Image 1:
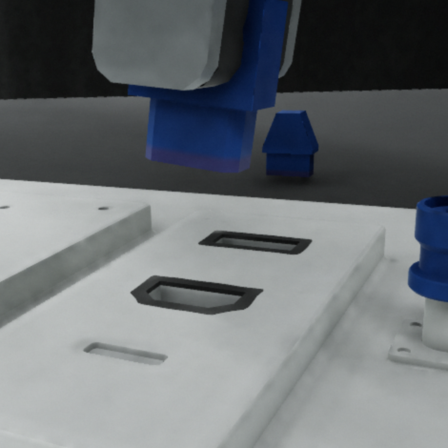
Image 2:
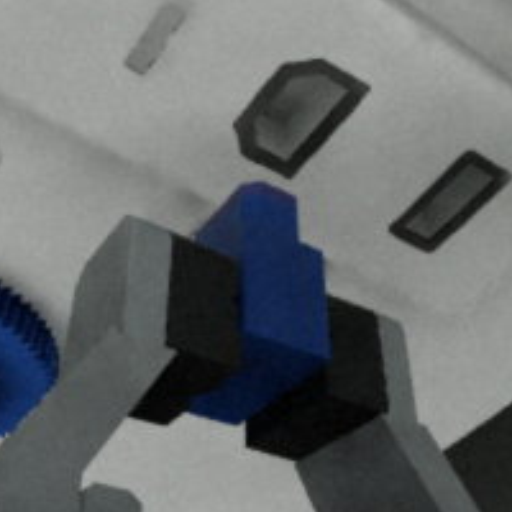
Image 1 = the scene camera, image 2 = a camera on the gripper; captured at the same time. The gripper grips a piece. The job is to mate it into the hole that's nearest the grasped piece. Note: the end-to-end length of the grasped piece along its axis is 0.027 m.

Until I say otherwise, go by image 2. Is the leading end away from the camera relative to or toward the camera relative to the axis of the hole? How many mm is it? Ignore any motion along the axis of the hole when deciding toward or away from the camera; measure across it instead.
1 mm toward

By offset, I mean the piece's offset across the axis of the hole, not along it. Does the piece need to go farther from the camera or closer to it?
Farther from the camera, by 1 mm.

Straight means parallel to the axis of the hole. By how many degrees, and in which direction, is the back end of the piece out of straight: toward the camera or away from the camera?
7°, away from the camera

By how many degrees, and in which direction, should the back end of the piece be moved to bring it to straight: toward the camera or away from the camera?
7°, toward the camera

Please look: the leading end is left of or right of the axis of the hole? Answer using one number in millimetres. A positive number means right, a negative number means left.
-9
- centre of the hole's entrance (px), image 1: (191, 294)
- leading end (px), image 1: (194, 163)
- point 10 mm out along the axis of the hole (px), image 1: (190, 245)
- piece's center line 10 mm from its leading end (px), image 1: (201, 103)
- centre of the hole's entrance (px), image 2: (294, 115)
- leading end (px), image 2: (240, 219)
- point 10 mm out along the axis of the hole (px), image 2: (298, 150)
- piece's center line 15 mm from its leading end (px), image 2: (240, 306)
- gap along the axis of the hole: 27 mm
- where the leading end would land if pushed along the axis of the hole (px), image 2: (240, 113)
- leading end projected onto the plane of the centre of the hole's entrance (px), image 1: (197, 313)
